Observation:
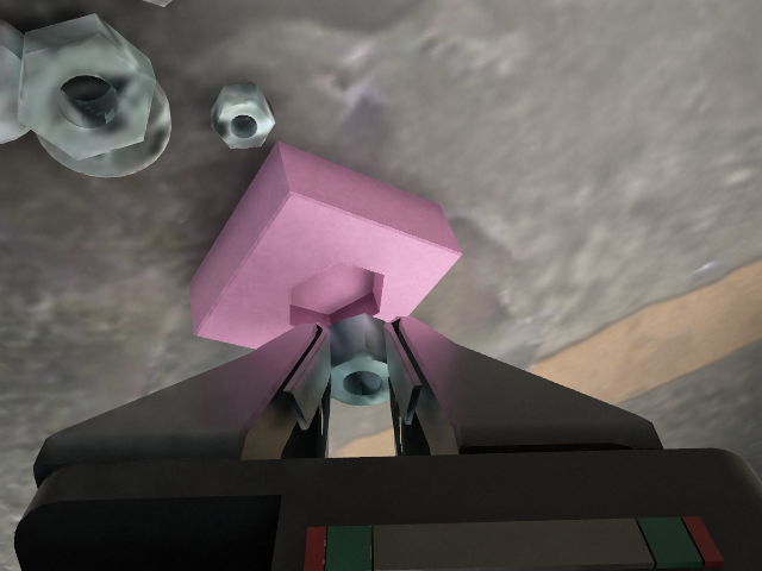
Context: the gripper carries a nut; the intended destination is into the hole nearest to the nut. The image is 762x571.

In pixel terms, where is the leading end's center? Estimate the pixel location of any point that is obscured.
[361, 340]

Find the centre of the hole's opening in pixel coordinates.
[336, 300]

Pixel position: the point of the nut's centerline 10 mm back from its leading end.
[362, 379]

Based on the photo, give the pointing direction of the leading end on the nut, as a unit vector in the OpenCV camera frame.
[-0.04, -0.72, 0.70]

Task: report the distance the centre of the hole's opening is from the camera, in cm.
16.2 cm

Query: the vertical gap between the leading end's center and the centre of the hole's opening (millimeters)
12

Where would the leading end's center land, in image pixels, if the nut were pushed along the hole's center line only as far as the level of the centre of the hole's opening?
[349, 299]

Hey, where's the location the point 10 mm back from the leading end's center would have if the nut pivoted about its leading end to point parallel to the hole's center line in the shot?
[372, 378]

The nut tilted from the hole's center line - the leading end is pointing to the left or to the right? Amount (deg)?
11° right

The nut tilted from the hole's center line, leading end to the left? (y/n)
no

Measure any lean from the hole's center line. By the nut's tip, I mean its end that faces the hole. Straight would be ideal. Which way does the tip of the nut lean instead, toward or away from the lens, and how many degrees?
Away from the lens, 2°

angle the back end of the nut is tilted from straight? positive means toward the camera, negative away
+2°
